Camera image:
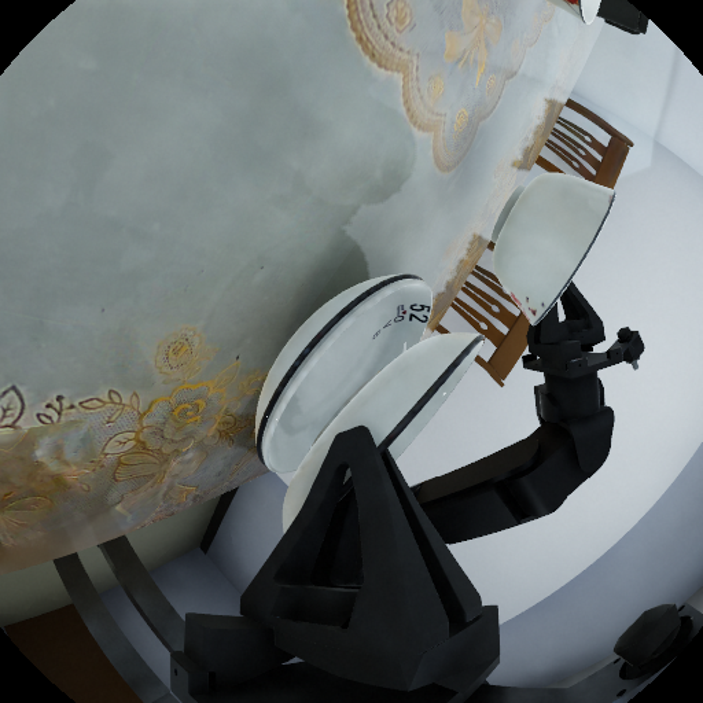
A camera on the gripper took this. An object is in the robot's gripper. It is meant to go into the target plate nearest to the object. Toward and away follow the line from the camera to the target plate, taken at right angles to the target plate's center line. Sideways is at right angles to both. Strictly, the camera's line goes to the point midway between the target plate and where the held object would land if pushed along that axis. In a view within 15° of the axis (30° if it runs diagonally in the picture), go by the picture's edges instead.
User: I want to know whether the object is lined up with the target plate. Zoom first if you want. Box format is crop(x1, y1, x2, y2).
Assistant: crop(50, 150, 480, 580)
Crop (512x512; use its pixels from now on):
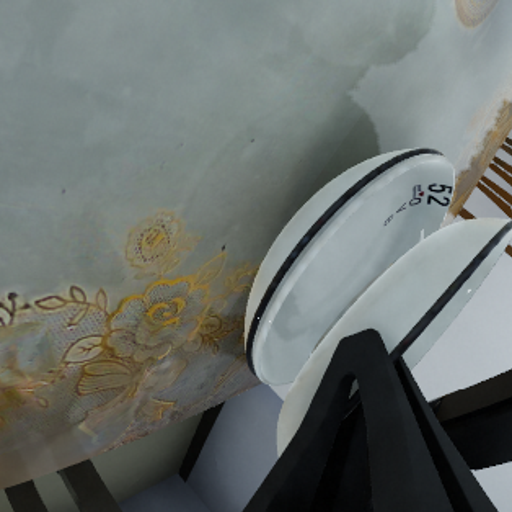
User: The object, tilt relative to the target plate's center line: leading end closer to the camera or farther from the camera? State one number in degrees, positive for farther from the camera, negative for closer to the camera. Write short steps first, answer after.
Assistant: If it were straight, the object would be seen about 77° from end-on
It's seen about 78° from end-on
Its back end leans 78 - 77 = 1° farther from the camera, so its leading end points closer to the camera
Final answer: -1
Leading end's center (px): (364, 319)
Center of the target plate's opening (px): (369, 281)
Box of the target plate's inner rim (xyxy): [261, 161, 453, 382]
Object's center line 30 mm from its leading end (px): (405, 354)
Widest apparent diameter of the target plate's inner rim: 279 px
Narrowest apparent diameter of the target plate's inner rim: 86 px
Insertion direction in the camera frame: [-0.73, -0.58, 0.37]
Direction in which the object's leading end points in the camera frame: [-0.72, -0.59, 0.36]
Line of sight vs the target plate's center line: 74°
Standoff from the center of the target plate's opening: 18.8 mm
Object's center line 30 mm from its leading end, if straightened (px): (405, 354)
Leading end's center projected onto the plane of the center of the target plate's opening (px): (340, 298)
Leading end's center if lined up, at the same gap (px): (392, 300)
